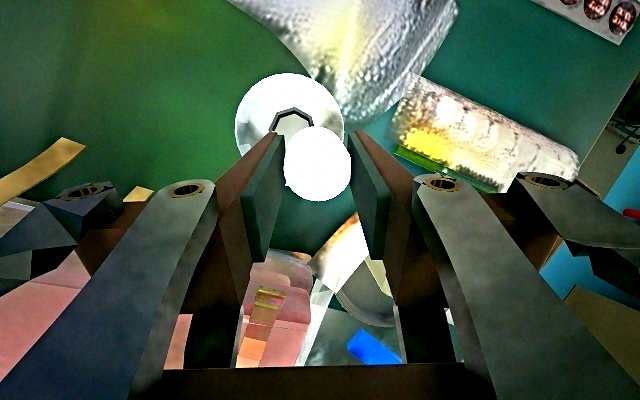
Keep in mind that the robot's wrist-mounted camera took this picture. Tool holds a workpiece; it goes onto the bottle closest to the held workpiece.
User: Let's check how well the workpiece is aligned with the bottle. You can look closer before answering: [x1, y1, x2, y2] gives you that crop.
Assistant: [230, 60, 410, 240]
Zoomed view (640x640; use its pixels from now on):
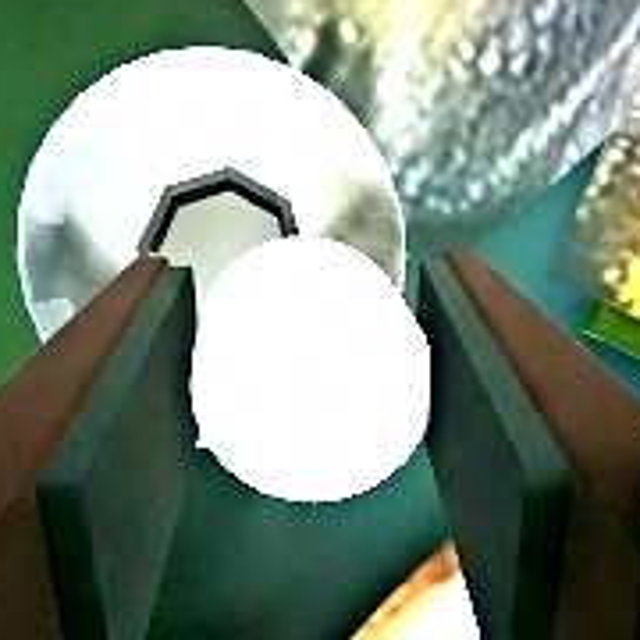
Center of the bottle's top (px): (222, 257)
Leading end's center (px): (304, 346)
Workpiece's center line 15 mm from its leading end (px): (304, 379)
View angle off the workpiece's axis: 14 degrees
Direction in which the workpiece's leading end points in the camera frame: [-0.02, -0.41, 0.91]

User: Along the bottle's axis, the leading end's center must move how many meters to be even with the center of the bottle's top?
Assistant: Unclear from nearly end-on: about 0.0020 to 0.0160 m. A look from the side would help.
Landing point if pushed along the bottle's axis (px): (299, 343)
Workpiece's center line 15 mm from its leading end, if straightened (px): (313, 353)

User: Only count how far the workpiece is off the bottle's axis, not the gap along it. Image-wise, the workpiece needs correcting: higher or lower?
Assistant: Higher

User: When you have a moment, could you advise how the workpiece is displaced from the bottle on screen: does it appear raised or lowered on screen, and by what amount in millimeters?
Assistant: Lowered, 11.6 mm

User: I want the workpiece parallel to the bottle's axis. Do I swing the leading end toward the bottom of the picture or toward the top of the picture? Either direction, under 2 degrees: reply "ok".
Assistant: Down

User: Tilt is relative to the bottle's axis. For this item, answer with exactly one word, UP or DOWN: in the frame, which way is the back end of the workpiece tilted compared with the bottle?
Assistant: DOWN

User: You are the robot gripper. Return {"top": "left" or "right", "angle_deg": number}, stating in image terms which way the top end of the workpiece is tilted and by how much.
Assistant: {"top": "left", "angle_deg": 4}

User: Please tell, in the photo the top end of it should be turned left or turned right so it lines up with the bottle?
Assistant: right

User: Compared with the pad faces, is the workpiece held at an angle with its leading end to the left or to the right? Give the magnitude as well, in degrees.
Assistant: Left, 1 degree
